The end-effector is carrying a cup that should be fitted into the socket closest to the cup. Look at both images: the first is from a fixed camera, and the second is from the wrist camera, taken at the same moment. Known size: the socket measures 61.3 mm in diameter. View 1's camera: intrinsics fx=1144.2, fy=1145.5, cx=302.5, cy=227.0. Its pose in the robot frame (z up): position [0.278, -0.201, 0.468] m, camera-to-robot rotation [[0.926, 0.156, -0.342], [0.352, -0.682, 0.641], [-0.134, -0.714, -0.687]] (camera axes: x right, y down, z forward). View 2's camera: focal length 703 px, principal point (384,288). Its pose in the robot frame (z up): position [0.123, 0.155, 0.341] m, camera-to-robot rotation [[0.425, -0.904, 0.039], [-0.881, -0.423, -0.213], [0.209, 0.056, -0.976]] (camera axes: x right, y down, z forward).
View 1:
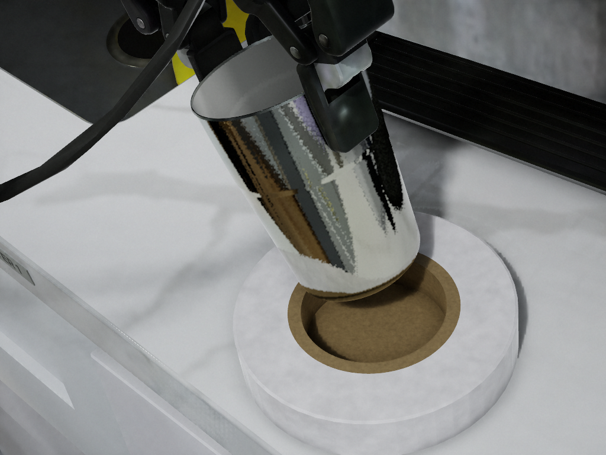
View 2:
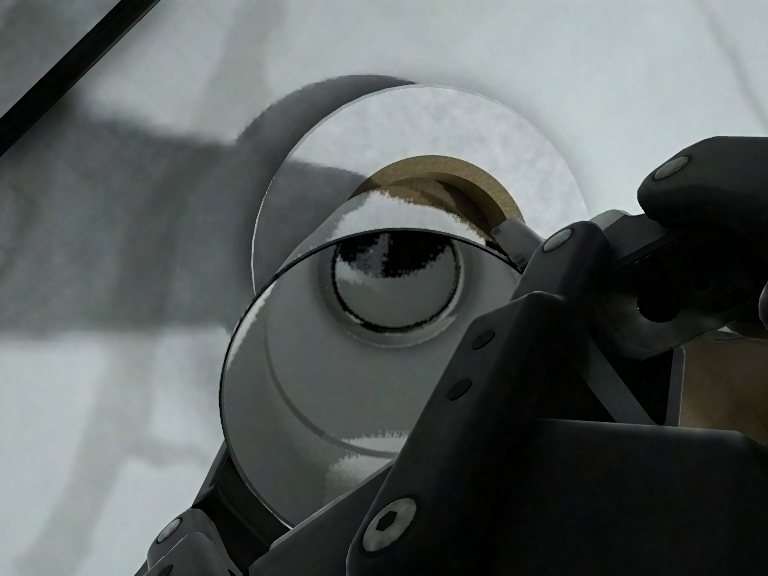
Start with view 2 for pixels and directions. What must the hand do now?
Tilt the cup's back end 12° right and 14° up in the image, pivoting on its leading end. Shift the cup 15.1 mm right. Then slide it straight in.
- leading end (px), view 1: (363,266)
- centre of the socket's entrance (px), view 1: (373,306)
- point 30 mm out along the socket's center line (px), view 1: (366,256)
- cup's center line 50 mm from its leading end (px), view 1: (318,171)
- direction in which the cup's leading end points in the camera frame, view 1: [0.39, 0.77, 0.50]
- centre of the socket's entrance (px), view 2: (432,263)
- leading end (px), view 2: (395,267)
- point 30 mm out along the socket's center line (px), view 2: (460,265)
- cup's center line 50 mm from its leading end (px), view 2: (398,322)
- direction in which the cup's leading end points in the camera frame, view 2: [0.00, -0.30, 0.95]
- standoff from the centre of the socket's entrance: 8.9 mm
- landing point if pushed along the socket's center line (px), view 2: (389,266)
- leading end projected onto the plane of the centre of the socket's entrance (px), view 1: (365,280)

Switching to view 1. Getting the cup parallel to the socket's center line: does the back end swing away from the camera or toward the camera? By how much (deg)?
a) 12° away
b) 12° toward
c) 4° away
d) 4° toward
b
